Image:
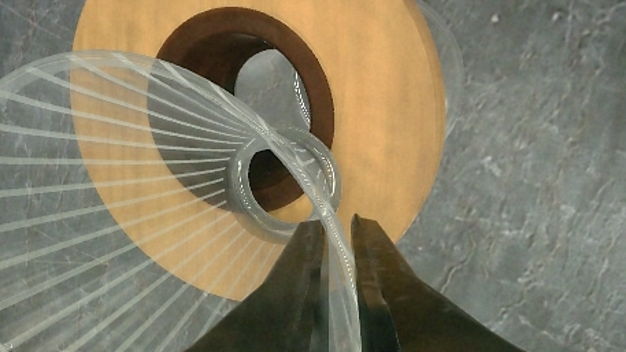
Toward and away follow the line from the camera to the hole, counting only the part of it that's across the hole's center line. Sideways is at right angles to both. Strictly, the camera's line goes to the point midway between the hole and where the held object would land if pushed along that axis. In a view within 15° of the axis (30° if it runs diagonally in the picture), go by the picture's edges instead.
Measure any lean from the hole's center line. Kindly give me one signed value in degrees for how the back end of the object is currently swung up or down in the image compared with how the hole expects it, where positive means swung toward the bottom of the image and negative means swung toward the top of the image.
+2°
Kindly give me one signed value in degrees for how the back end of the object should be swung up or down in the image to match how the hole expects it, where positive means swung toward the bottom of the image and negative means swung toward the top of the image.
-2°
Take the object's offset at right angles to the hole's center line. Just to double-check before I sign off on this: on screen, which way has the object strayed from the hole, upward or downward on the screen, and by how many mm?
Downward, 24.3 mm
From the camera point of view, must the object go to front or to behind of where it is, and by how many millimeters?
To behind, 6.7 mm
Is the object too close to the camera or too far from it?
Too close
